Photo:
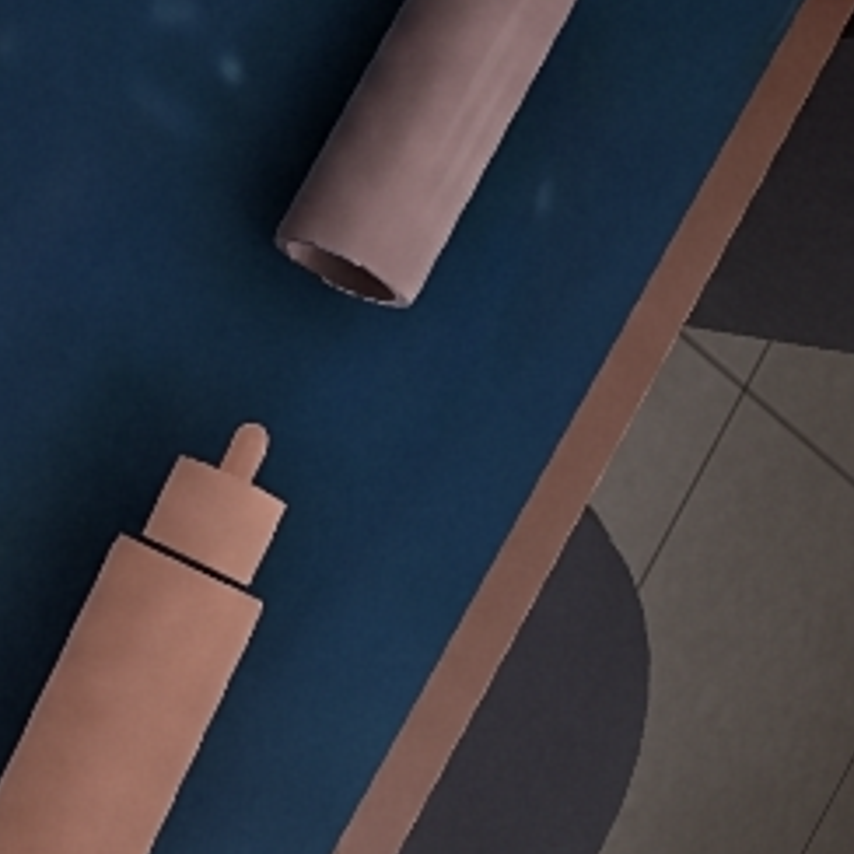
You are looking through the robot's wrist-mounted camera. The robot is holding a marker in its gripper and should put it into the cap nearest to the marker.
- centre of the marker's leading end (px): (258, 425)
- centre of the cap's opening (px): (340, 272)
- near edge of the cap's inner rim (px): (347, 259)
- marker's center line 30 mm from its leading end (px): (88, 783)
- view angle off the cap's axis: 77°
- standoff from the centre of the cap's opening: 0.0145 m
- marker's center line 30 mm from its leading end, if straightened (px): (71, 765)
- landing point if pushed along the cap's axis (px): (347, 262)
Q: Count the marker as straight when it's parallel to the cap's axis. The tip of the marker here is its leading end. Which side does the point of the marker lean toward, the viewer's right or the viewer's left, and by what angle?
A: The viewer's left, 3°
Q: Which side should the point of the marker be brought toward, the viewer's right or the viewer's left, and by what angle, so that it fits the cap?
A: The viewer's right, 3°
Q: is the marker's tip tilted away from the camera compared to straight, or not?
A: yes
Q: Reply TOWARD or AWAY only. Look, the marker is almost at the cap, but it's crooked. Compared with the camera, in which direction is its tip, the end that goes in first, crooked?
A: AWAY
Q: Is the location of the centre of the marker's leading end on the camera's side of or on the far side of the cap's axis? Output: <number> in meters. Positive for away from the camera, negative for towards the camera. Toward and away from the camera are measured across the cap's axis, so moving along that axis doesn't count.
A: -0.0041
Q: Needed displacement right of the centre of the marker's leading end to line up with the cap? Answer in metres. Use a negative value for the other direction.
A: -0.0001
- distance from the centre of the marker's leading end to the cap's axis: 0.0041 m
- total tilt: 5°
